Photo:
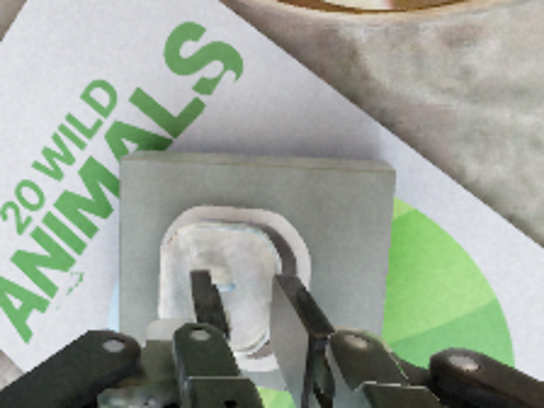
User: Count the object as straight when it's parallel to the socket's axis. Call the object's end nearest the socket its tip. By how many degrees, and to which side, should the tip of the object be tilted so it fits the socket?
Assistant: 13° to the right

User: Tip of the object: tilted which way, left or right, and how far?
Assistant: 13° to the left

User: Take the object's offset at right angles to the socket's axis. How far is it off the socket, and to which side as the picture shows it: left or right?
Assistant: 3.6 mm to the left

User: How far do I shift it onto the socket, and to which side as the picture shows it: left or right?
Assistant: 3.6 mm to the right
